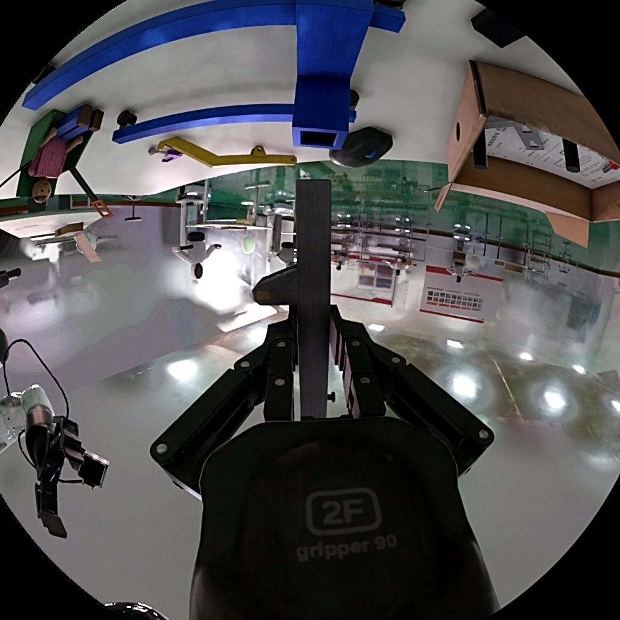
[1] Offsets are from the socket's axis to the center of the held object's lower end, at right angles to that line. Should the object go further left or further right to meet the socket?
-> right
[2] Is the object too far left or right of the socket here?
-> left
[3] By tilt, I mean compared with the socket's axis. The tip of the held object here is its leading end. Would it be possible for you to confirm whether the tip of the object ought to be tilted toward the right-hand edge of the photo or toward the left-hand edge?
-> It ought to be tilted toward the right-hand edge.
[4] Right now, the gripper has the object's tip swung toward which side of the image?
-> Left
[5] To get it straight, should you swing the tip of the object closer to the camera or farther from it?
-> farther
